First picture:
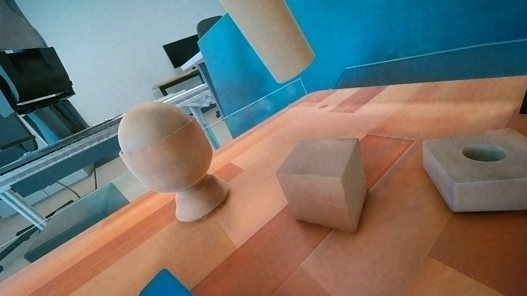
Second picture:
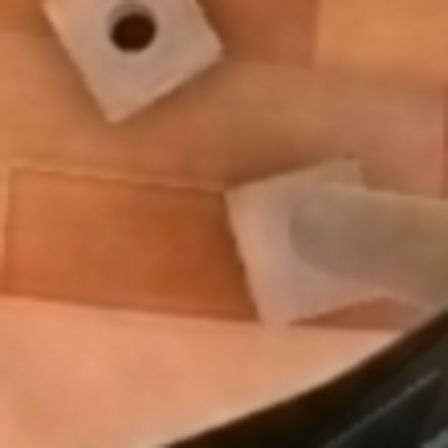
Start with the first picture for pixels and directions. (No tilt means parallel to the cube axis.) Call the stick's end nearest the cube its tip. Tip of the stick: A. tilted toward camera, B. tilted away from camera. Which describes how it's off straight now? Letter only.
B
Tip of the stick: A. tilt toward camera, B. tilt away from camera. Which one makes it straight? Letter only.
A
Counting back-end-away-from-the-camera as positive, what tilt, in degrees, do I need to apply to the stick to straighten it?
9 degrees
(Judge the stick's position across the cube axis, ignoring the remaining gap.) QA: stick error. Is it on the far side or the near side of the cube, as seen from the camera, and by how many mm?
Near side, 2 mm
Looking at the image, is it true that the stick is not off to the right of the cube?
No
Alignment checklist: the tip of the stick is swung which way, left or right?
right
